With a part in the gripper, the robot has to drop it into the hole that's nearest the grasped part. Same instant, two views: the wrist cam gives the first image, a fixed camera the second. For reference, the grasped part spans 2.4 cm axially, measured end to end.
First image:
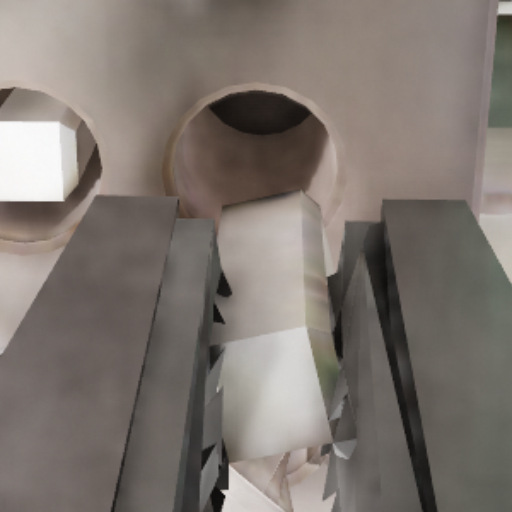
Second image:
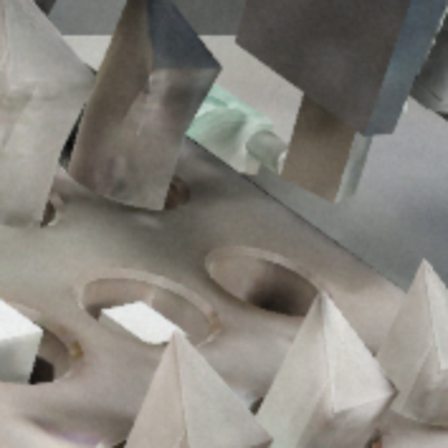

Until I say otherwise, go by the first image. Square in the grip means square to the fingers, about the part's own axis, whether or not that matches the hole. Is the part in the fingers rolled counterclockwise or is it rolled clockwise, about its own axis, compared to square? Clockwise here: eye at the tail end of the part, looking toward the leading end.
Counterclockwise

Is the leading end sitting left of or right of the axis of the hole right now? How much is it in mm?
Right, 2 mm

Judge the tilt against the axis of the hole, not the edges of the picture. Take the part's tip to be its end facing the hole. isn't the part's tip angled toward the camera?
no

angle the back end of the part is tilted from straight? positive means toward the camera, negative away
+4°
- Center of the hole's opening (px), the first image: (254, 172)
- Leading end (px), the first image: (279, 240)
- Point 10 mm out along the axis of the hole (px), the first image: (251, 222)
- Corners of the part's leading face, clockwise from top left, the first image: (222, 206), (316, 185), (336, 274), (244, 294)
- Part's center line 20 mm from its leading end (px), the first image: (277, 364)
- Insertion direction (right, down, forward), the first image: [0.02, -0.39, 0.92]
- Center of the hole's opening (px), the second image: (270, 280)
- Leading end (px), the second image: (320, 184)
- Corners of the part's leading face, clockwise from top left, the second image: (279, 177), (307, 166), (359, 191), (334, 203)
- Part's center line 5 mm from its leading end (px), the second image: (333, 141)
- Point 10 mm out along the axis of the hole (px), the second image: (299, 200)
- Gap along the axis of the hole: 12 mm
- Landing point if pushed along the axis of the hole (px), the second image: (285, 280)
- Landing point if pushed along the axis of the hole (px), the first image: (280, 179)

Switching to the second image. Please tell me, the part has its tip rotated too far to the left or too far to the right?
Too far to the right.

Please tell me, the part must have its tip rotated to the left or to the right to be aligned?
To the left.
